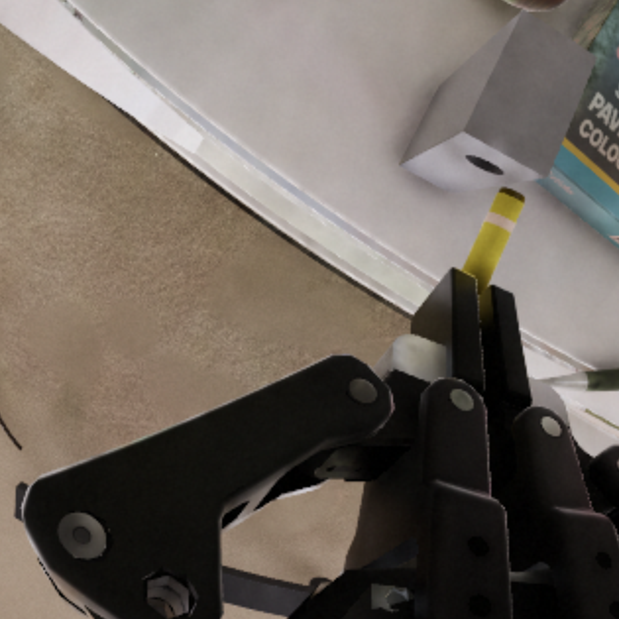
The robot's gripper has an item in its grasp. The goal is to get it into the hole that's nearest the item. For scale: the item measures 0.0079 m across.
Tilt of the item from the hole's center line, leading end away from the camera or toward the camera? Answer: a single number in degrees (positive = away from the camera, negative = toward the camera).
0
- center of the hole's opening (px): (484, 165)
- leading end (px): (513, 192)
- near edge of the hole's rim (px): (486, 160)
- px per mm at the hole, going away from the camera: 0.9
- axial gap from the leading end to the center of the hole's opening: 3 mm
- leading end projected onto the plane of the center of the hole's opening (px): (517, 182)
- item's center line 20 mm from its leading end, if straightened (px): (483, 260)
